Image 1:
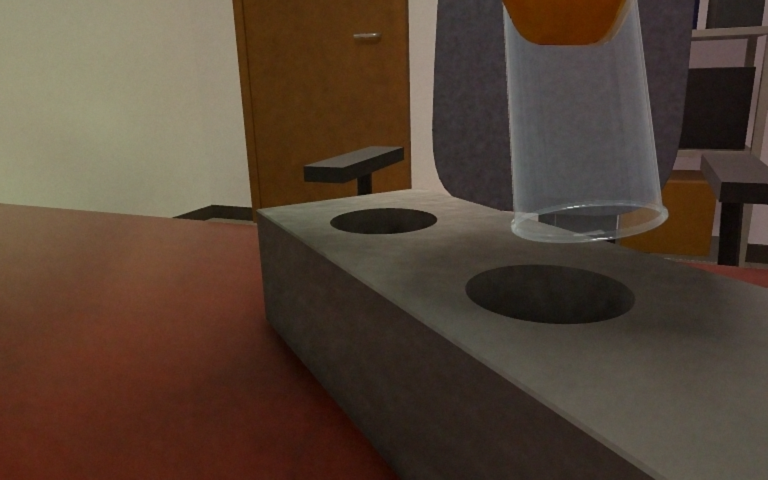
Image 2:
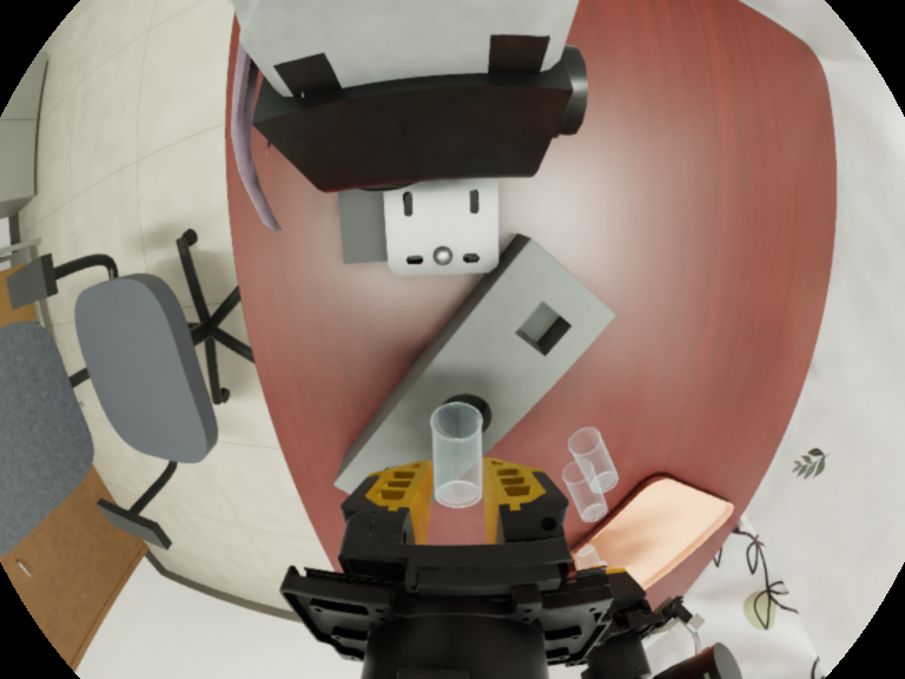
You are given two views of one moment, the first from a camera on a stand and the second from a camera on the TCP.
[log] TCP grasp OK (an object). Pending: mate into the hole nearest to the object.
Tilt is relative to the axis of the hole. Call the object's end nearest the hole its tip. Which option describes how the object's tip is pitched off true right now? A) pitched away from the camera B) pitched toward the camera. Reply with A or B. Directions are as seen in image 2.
B
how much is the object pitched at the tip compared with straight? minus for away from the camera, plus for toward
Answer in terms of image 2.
+8°
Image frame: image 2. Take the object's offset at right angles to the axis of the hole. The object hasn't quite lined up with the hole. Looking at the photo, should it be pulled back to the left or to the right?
It should be pulled back to the right.
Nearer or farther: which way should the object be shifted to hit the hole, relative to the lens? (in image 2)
Farther
